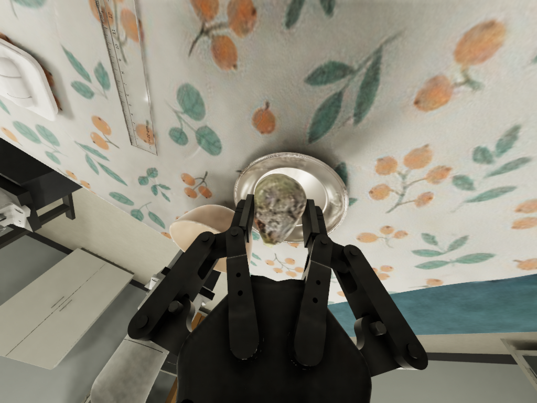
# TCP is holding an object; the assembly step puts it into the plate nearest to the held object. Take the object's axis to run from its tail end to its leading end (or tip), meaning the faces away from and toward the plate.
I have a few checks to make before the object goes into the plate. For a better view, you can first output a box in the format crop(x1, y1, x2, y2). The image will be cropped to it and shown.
crop(110, 60, 380, 330)
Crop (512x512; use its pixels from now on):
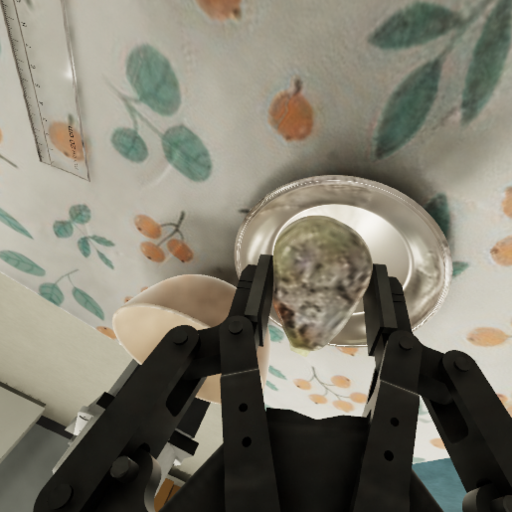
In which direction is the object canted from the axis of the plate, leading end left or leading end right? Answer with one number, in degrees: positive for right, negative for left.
-8
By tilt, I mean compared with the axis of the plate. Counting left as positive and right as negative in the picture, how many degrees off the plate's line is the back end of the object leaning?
-8°
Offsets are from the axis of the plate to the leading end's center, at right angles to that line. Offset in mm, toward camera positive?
29 mm
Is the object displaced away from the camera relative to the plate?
No
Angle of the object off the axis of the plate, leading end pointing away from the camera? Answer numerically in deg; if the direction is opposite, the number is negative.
2
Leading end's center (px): (318,286)
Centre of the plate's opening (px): (335,279)
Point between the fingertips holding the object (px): (320,279)
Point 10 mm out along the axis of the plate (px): (333,289)
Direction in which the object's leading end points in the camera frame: [0.06, -0.61, 0.79]
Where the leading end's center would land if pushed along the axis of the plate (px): (330,242)
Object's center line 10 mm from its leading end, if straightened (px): (315,300)
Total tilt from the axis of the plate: 9°
